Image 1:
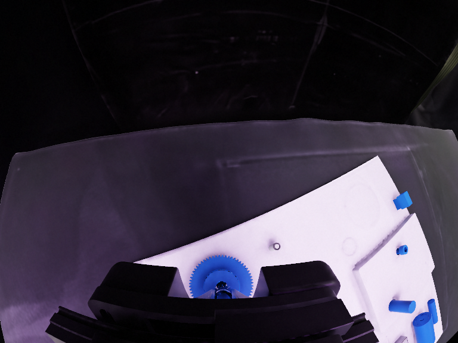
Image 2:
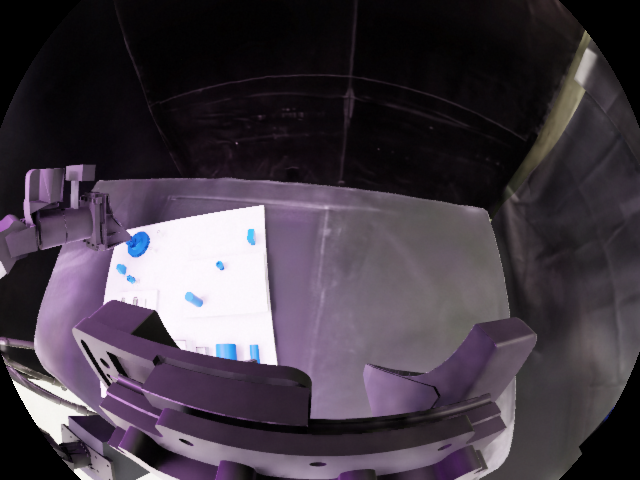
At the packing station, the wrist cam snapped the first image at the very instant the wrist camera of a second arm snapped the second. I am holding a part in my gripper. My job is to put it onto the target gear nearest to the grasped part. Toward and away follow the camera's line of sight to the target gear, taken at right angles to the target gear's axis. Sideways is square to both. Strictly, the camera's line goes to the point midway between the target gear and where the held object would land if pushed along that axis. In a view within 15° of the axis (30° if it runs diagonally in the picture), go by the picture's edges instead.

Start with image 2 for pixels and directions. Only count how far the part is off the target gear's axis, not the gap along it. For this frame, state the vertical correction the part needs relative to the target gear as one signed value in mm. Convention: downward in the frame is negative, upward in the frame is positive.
+8 mm
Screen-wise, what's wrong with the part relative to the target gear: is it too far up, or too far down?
It's too far down on the screen.
